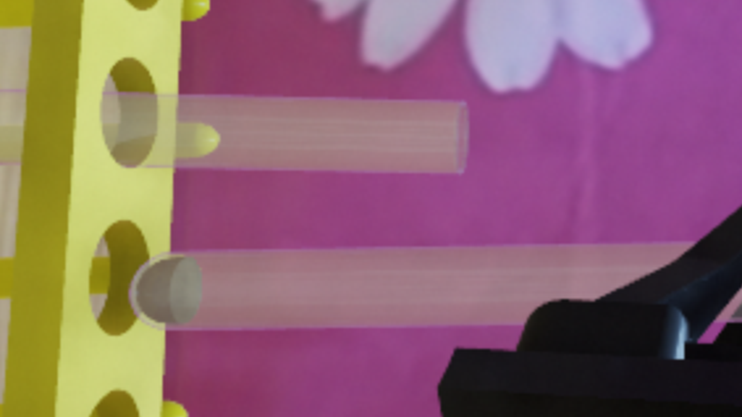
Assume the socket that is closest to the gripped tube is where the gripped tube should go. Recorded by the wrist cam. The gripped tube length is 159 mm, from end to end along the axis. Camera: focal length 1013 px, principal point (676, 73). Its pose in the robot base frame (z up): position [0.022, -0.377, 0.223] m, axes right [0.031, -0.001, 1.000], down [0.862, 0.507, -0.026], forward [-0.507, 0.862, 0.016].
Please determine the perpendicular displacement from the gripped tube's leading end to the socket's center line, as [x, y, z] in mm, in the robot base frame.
[-3.2, 0.7, 0.0]
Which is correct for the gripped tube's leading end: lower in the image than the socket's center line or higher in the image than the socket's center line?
Lower
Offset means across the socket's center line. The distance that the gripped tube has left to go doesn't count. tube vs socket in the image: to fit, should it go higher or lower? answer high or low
high
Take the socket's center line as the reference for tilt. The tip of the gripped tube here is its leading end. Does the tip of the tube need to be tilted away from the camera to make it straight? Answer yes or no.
no
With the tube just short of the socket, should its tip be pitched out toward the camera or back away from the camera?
Out toward the camera
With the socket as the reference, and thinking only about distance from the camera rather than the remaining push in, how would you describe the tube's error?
Closer to the camera than the target
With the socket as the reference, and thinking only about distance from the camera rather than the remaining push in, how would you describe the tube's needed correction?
Further from the camera
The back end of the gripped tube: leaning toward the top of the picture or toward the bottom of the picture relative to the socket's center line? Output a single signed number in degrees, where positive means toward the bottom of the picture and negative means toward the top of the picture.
1
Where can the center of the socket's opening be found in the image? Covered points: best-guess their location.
(121, 277)
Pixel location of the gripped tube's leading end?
(135, 291)
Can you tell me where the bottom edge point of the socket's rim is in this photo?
(116, 336)
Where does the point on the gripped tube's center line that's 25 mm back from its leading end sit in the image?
(263, 289)
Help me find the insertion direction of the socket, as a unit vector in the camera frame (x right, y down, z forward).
[-1.00, 0.03, -0.02]
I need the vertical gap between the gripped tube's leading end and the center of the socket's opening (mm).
3.8
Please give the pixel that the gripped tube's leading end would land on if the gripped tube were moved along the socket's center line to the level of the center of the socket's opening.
(115, 291)
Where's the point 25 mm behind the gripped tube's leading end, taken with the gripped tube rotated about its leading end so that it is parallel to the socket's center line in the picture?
(265, 287)
